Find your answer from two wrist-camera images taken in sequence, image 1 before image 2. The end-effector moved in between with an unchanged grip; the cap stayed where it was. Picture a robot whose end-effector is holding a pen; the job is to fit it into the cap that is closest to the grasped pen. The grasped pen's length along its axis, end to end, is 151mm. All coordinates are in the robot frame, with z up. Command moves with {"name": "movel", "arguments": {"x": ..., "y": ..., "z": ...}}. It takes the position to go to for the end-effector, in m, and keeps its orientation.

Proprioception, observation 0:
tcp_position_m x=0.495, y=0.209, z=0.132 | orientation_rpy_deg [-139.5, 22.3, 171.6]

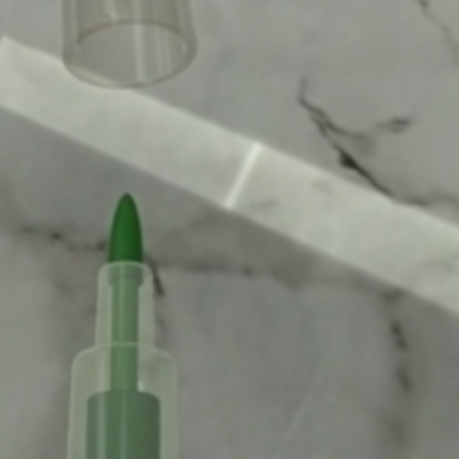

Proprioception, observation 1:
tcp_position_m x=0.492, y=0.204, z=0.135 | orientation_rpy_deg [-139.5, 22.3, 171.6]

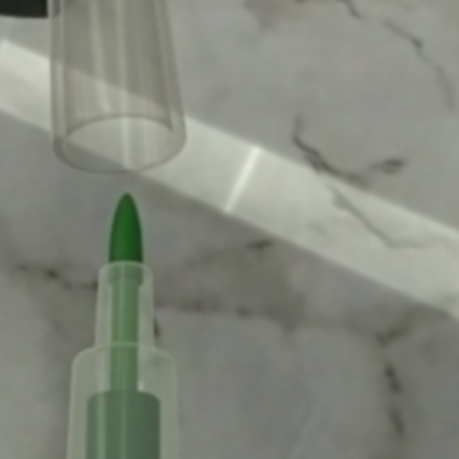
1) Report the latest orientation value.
[-139.5, 22.3, 171.6]

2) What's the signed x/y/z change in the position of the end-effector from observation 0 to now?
x=-0.003, y=-0.005, z=0.003

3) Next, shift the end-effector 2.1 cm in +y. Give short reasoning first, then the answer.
Now at x=0.492, y=0.204, z=0.135
Move by x=0.000, y=0.021, z=0.000
x: 0.492 + 0.000 = 0.492
y: 0.204 + 0.021 = 0.225
z: 0.135 + 0.000 = 0.135
So: {"name": "movel", "arguments": {"x": 0.492, "y": 0.225, "z": 0.135}}
